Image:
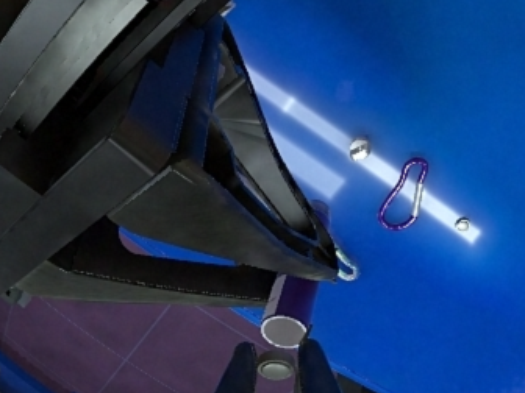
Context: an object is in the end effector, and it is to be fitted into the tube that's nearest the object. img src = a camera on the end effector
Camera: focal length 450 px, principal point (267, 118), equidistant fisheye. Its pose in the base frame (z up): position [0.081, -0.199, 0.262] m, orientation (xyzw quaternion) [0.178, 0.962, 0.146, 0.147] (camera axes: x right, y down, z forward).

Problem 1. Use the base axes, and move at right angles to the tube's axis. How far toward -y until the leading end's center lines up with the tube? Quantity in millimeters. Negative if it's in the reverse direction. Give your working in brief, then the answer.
Move to the right ≈ 0.0 mm, along [-0.84, 0.54, 0.00]
Move away from the viewer ≈ 2.3 mm, along [0.54, 0.84, 0.00]
y: 0.0 × 0.54 + 2.3 × 0.84 = 1.9 mm
Final answer: -1.9
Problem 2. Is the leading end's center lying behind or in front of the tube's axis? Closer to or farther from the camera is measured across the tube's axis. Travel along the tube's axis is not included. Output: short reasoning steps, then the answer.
Leading end at (276, 360), tube at (284, 332)
Gap along the axis ≈ 11.5 mm
Pushed straight in, it lands at (286, 326)
Its miss has a component of 5.9 px toward the viewer
Scale that way ≈ 2.56 px/mm
Offset = 5.9 / 2.56 = 2.3 mm
Final answer: in front
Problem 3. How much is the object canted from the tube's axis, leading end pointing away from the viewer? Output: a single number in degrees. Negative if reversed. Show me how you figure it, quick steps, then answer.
If it were straight, the object would be seen about 52° from end-on
It's seen about 53° from end-on
Its tail end leans 53 - 52 = 1° away from the viewer, so its leading end points toward the viewer
Final answer: -1
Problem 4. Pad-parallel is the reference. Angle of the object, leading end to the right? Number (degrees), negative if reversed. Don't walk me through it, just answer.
0
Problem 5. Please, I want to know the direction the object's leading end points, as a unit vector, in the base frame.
[0.16, -0.11, -0.98]
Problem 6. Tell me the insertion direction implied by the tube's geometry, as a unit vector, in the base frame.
[0.00, 0.00, -1.00]
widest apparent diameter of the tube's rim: 42 px
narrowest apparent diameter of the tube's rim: 27 px
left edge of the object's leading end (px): (257, 357)
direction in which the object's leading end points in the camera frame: [0.04, -0.38, 0.92]
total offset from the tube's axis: 2.3 mm
